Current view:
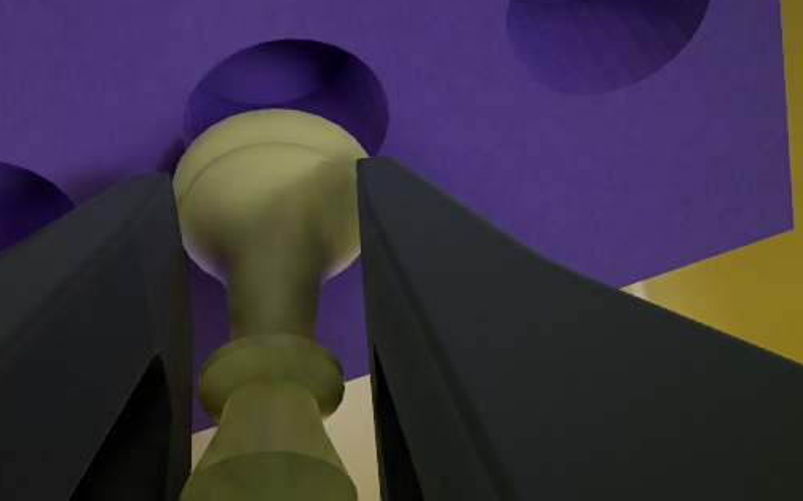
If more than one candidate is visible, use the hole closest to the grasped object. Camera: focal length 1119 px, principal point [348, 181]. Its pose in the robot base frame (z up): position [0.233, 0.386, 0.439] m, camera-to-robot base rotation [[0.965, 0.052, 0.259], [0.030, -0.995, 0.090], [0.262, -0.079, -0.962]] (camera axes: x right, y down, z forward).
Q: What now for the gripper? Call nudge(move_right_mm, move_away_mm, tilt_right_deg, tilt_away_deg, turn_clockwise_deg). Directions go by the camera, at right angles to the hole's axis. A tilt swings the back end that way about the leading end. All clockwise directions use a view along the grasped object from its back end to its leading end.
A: nudge(2.0, -1.6, 6, 2, 0)

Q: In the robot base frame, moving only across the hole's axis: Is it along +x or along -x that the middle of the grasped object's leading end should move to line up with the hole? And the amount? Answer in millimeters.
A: +x, 1.4 mm

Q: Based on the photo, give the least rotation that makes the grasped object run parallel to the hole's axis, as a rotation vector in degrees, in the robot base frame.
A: [0, 4, 4]

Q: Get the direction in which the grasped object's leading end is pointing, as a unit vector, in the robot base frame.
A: [0.11, 0.71, -0.70]
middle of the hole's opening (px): [287, 125]
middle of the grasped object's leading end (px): [275, 186]
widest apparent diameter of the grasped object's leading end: 203 px
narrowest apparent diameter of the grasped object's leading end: 153 px
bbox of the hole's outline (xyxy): [182, 39, 388, 203]
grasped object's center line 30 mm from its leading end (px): [279, 483]
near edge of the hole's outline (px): [271, 40]
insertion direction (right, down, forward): [-0.16, -0.65, 0.74]
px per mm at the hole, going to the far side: 8.8
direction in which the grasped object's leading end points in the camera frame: [-0.06, -0.64, 0.76]

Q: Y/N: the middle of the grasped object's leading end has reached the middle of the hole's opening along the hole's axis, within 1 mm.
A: no
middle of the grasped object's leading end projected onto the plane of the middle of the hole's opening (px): [268, 144]
